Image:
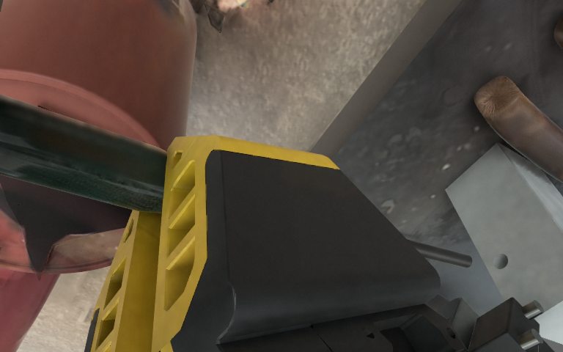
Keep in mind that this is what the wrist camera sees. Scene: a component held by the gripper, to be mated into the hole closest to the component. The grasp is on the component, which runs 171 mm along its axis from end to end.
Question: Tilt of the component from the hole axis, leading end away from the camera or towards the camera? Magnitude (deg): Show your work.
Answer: If it were straight, the component would be seen about 41° from end-on
It's seen about 39° from end-on
Its tail end leans 41 - 39 = 2° towards the camera, so its leading end points away from the camera
So: away, 2 degrees
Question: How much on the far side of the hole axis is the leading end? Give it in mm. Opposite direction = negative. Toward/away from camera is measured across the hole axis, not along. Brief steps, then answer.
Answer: Leading end at x=468, y=261, hole at x=500, y=261
Gap along the axis ≈ 11.5 mm
Pushed straight in, it lands at x=487, y=269
Its miss has a component of 8.8 px away from the camera
Scale that way ≈ 2.25 px/mm
Offset = 8.8 / 2.25 = 3.9 mm
So: 3.9
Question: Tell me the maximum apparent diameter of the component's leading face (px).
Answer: 13 px
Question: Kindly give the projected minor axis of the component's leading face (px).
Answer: 11 px
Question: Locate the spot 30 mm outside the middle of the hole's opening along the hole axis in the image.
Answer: x=447, y=238
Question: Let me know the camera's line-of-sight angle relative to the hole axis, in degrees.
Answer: 38 degrees
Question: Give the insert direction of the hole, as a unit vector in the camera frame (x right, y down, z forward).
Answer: [0.83, 0.35, 0.43]
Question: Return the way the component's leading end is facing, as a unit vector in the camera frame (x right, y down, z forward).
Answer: [0.84, 0.27, 0.46]
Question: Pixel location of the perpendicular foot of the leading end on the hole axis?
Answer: x=480, y=253
